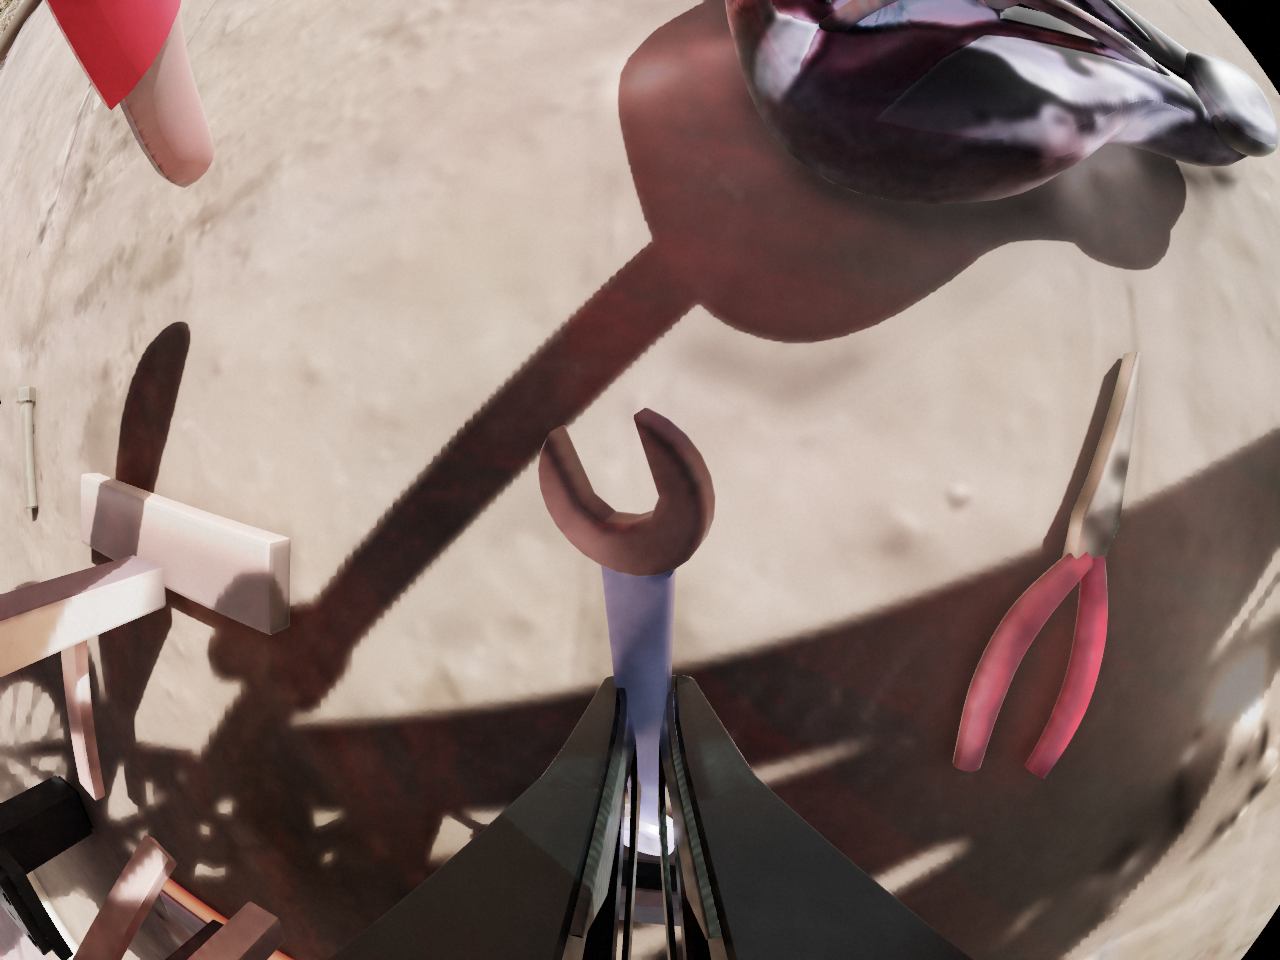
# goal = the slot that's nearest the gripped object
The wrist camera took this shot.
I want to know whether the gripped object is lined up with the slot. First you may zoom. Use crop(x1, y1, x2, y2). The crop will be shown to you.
crop(540, 700, 770, 930)
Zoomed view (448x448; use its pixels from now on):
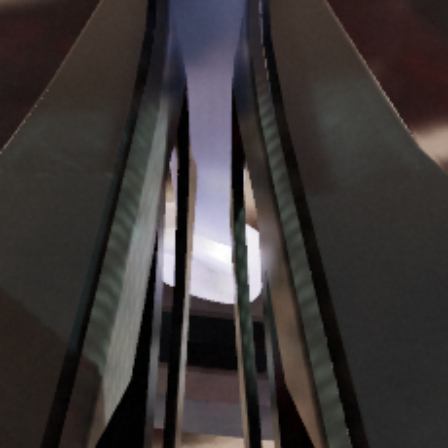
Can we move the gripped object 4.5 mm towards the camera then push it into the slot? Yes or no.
No. Roll the gripped object 13° counterclockwise, as seen from its back end. Then make that move, and guide it straight in.
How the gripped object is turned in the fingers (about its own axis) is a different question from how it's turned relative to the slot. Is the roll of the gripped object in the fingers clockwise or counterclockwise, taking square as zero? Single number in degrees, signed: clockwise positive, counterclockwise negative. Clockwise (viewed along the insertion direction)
+21
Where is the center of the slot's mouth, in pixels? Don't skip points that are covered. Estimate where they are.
[206, 342]
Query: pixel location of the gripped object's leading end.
[205, 277]
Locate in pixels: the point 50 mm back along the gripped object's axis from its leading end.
[195, 114]
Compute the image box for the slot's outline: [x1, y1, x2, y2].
[137, 309, 274, 374]
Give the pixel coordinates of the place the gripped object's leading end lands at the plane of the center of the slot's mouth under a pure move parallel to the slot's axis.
[207, 315]
